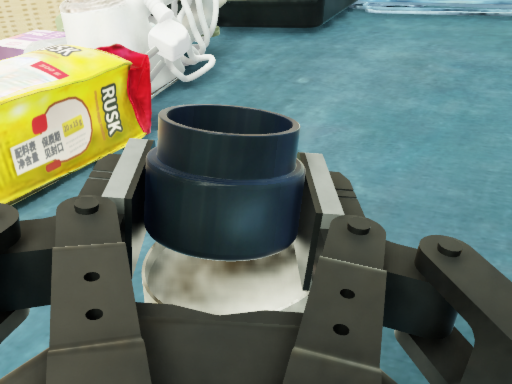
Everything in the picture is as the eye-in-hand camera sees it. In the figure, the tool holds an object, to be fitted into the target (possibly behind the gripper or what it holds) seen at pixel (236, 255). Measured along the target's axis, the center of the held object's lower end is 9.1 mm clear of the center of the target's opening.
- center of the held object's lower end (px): [221, 229]
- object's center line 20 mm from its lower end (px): [226, 159]
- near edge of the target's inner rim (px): [246, 317]
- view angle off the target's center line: 54°
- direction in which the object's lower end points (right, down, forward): [-0.10, 0.94, 0.33]
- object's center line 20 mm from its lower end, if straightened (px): [211, 164]
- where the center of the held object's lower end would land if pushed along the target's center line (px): [225, 256]

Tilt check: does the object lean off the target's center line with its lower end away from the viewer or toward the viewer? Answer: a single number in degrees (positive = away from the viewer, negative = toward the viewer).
-9

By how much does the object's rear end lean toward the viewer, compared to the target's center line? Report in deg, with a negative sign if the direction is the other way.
-9

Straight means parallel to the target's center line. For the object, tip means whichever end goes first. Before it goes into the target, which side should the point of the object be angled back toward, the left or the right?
It should be angled back toward the right.

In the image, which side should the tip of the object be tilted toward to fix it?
Right
